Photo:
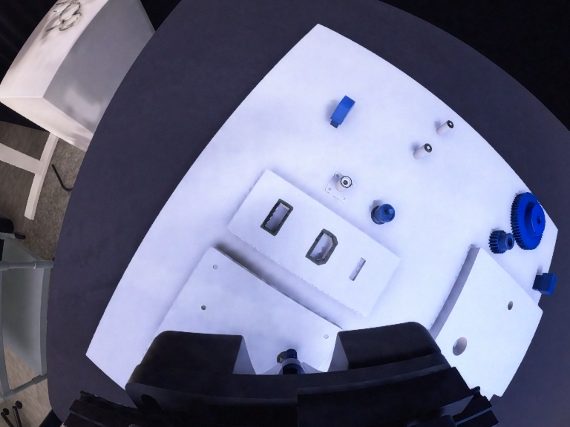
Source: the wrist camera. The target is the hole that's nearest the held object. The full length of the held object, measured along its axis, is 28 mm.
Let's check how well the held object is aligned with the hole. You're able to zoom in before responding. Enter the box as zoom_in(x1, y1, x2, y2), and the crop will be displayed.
zoom_in(240, 300, 340, 400)
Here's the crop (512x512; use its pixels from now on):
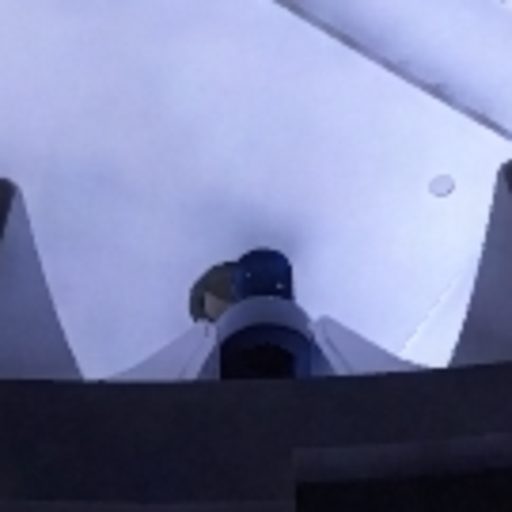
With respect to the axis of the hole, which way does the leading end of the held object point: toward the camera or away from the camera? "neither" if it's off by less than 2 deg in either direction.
neither
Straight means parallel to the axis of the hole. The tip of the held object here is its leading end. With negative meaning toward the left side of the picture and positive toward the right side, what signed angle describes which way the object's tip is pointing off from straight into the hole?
+4°
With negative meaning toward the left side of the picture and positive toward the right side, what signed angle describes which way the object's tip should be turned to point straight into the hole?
-4°
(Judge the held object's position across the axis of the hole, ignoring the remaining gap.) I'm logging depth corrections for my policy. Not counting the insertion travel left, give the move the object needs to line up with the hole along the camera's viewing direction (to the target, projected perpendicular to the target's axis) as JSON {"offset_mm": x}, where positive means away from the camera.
{"offset_mm": 5}
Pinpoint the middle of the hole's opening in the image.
(237, 303)
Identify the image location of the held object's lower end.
(262, 272)
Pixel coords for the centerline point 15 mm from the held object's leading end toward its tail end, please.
(264, 320)
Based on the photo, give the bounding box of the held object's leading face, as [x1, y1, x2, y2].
[232, 246, 292, 297]
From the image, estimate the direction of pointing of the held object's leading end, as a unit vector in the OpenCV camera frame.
[0.01, 0.11, 0.99]
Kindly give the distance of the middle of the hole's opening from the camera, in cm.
18.9 cm
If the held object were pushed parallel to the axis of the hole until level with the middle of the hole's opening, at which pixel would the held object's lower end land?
(262, 270)
